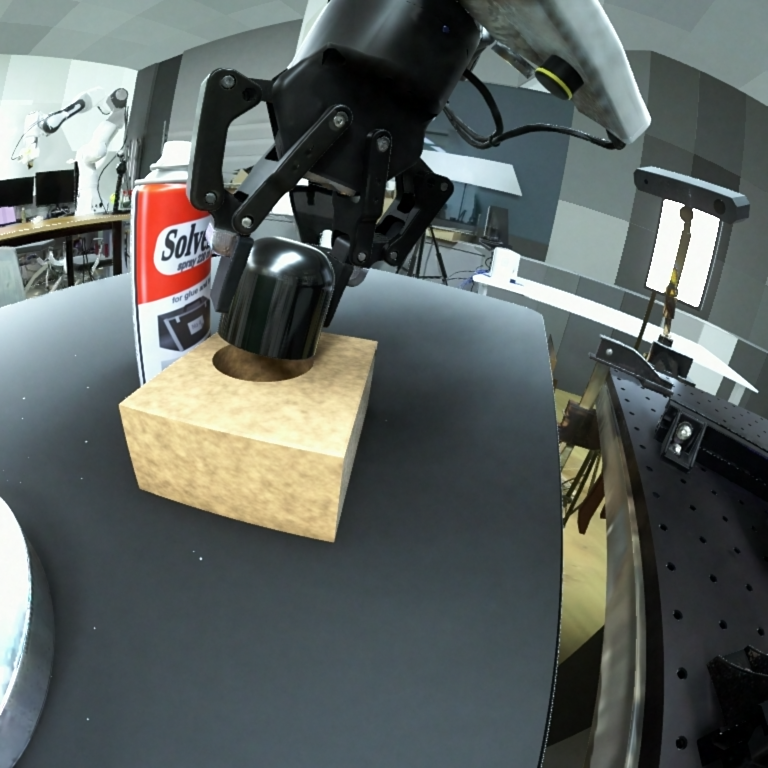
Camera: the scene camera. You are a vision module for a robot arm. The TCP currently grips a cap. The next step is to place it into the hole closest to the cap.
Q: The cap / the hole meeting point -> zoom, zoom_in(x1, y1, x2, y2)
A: zoom_in(150, 200, 390, 440)
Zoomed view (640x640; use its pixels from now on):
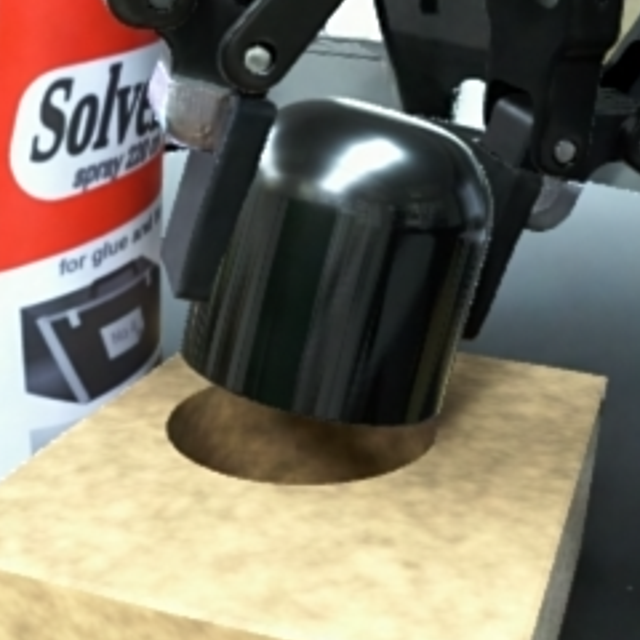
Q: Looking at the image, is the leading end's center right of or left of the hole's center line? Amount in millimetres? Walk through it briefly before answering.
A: Leading end at (311, 373), hole at (301, 422)
Gap along the axis ≈ 11.5 mm
Pushed straight in, it lands at (309, 428)
Its miss has a component of 8.4 px right
Scale that way ≈ 4.94 px/mm
Offset = 8.4 / 4.94 = 1.7 mm
So: 1.7 mm right
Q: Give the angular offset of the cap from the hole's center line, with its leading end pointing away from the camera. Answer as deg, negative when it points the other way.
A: -4
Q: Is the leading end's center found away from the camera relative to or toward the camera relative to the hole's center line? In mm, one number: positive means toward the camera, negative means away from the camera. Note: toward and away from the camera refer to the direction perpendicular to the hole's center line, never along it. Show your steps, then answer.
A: Leading end at (311, 373), hole at (301, 422)
Gap along the axis ≈ 11.5 mm
Pushed straight in, it lands at (309, 428)
Its miss has a component of 5.4 px toward the camera
Scale that way ≈ 2.03 px/mm
Offset = 5.4 / 2.03 = 2.7 mm
So: 2.7
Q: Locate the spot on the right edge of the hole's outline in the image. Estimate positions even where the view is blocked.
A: (436, 425)
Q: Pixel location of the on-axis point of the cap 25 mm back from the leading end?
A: (343, 249)
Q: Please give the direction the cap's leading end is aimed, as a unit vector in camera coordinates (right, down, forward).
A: [-0.32, 0.90, 0.30]
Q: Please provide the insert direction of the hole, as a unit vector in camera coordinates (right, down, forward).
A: [-0.16, 0.89, 0.43]
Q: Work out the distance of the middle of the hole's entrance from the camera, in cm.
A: 20.4 cm
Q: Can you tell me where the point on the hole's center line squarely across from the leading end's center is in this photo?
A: (303, 368)
